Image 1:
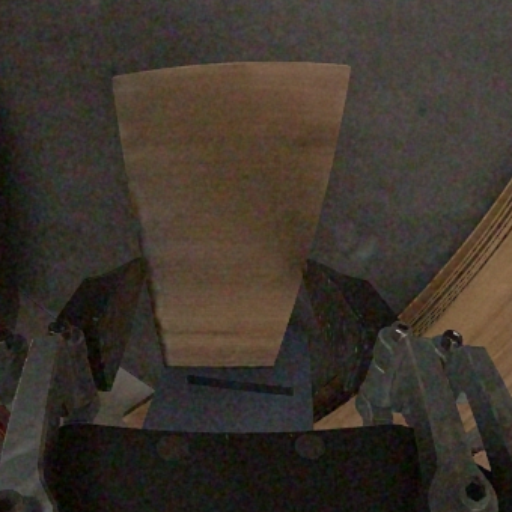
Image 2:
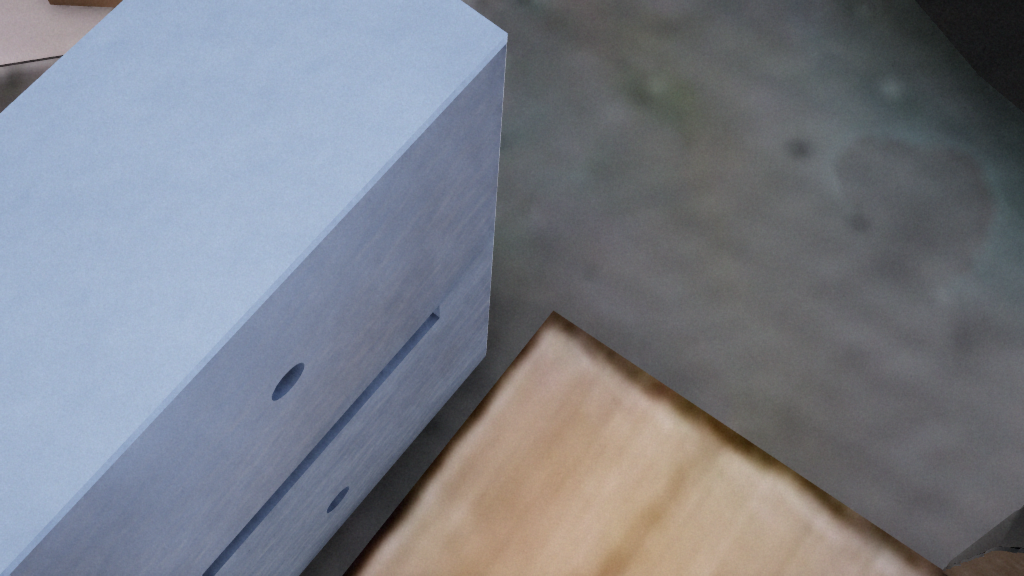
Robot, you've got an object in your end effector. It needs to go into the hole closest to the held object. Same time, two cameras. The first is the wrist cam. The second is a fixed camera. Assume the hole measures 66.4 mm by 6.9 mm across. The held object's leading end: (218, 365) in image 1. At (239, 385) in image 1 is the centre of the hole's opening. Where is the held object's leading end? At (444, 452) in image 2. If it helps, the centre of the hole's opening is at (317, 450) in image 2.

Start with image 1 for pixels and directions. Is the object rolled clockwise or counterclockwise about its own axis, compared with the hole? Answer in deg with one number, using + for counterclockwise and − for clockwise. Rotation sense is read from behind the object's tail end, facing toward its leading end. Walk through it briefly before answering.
Across its leading end, its midline runs from (164, 364) to (272, 365)
Matched to the hole, that would run from (165, 357) to (272, 373)
So it's rolled about 9° counterclockwise
Final answer: 9

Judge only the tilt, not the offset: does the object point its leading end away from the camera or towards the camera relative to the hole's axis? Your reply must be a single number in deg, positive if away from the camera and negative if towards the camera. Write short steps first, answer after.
If it were straight, the object would be seen about 43° from end-on
It's seen about 28° from end-on
Its tail end leans 43 - 28 = 15° towards the camera, so its leading end points away from the camera
Final answer: 15
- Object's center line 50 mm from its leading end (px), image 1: (222, 313)
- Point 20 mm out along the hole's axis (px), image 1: (242, 363)
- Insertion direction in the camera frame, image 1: [0.00, 0.83, 0.56]
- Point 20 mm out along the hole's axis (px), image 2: (405, 523)
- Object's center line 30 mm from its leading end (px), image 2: (577, 556)
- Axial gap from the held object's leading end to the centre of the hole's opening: 17.5 mm
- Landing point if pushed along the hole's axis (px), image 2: (366, 391)
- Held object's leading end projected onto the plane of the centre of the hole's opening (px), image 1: (217, 385)
